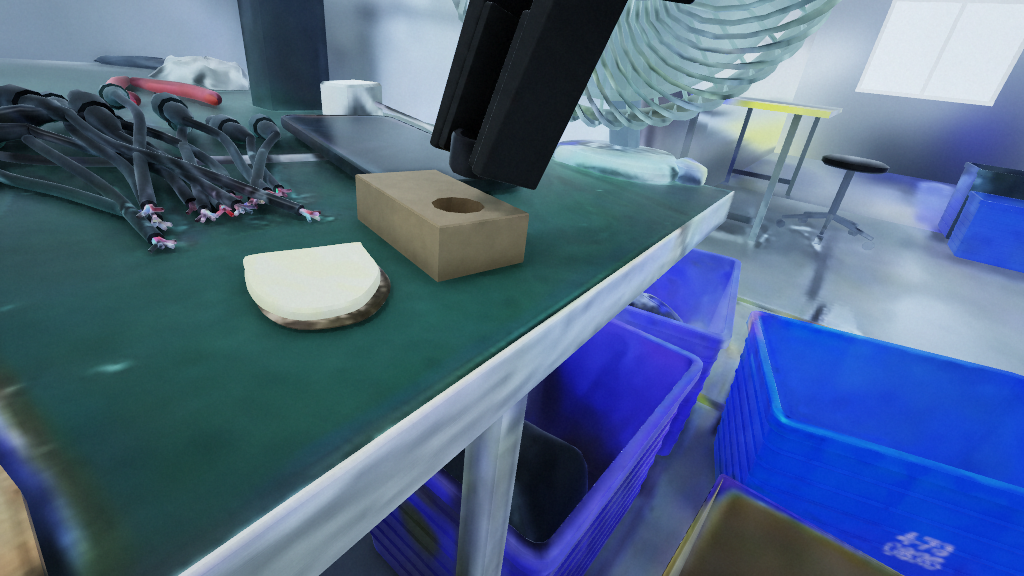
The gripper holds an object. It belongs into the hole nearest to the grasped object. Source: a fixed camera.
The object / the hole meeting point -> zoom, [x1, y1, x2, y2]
[420, 110, 560, 250]
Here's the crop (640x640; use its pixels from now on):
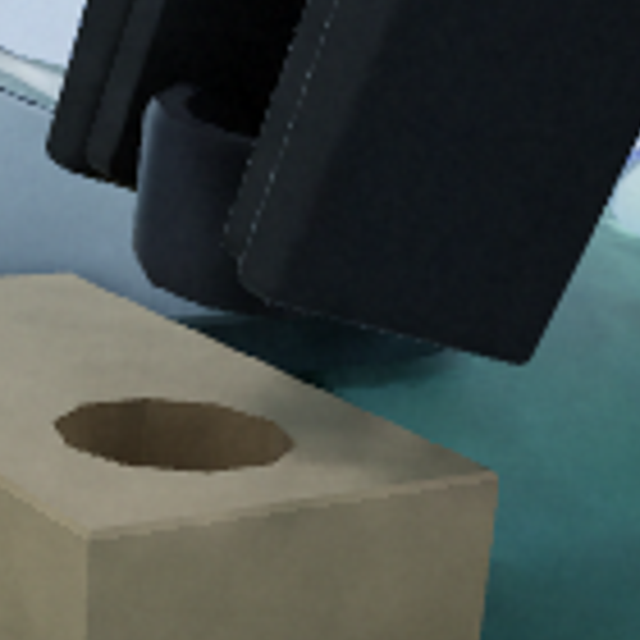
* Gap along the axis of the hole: 12 mm
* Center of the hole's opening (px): [175, 433]
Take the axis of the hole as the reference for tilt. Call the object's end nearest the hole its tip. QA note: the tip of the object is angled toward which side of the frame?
Left
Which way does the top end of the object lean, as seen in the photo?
Right
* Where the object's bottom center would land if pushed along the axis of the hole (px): [234, 444]
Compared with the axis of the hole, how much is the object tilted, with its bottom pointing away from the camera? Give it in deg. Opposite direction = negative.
6.3
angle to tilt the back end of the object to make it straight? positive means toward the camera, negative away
-6.3°
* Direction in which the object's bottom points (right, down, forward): [-0.17, 0.82, 0.54]
